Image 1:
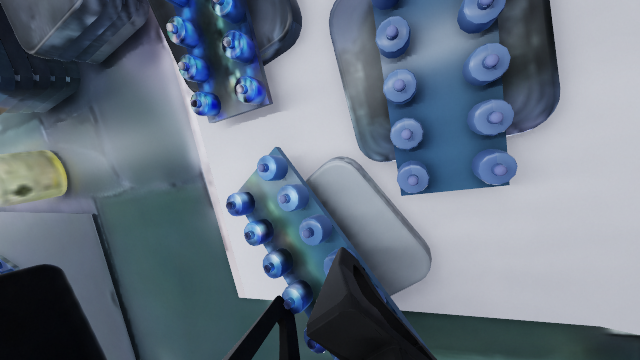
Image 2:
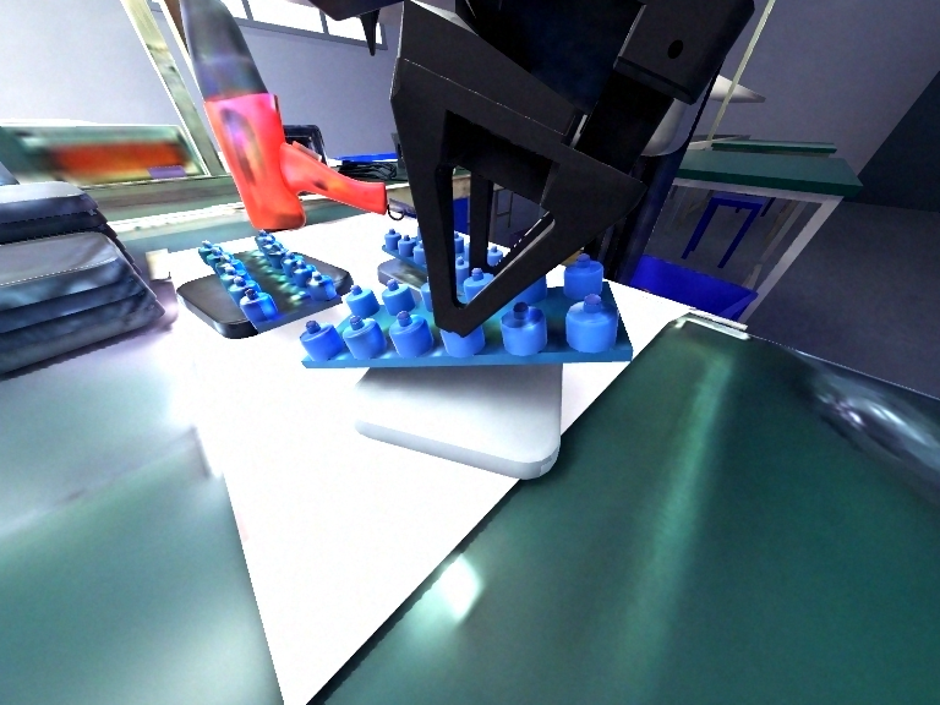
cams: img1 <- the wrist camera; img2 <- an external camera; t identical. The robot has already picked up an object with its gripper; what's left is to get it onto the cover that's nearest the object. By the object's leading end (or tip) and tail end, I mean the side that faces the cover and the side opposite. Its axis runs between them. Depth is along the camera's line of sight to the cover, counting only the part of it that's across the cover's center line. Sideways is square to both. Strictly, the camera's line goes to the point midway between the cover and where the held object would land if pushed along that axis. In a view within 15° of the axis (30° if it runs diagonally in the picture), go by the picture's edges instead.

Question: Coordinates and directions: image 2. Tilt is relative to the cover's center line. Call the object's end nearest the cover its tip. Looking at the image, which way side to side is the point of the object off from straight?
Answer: Right
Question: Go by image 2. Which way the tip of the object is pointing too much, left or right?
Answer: It points too much to the right.
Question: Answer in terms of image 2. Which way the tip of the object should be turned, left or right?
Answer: It should be turned to the left.
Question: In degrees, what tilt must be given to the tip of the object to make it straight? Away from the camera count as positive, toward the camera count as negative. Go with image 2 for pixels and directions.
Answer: +4°
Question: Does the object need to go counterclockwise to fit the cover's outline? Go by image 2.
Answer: No
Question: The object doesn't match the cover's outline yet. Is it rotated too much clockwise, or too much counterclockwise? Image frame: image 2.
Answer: It's rotated too much counterclockwise.
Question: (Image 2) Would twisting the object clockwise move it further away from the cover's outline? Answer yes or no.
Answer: No
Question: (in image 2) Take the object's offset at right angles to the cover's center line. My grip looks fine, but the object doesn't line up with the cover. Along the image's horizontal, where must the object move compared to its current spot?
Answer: To the right of it.
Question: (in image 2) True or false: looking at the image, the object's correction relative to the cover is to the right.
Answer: True
